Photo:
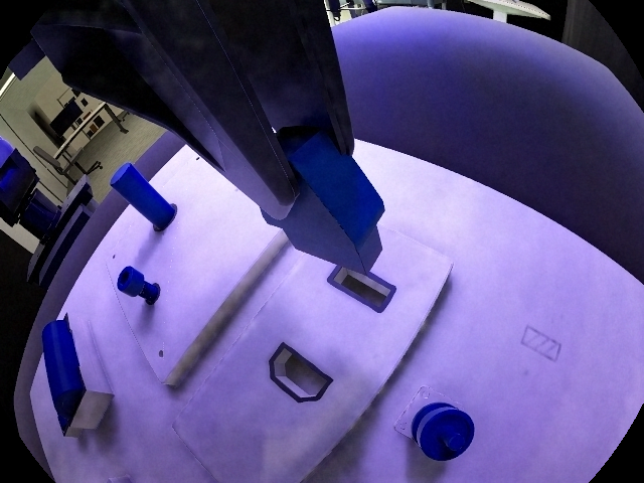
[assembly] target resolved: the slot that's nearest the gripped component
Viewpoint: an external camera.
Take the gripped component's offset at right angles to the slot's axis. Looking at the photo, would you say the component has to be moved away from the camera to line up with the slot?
Yes
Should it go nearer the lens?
No
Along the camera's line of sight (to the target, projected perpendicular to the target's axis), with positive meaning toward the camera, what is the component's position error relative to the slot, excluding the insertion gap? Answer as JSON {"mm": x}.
{"mm": 4.1}
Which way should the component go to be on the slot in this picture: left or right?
right
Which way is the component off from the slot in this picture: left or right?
left
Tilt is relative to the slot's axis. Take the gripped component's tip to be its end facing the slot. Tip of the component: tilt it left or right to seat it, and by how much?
Left by 4°
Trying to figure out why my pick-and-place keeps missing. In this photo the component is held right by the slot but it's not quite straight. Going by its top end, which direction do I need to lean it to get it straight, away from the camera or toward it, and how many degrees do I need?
Toward the camera, 12°
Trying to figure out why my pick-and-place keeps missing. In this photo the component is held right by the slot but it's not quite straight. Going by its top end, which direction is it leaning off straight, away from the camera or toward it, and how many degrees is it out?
Away from the camera, 12°
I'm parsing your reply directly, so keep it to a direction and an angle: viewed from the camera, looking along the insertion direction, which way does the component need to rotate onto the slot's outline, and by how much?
clockwise 5°
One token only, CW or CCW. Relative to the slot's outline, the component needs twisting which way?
CW
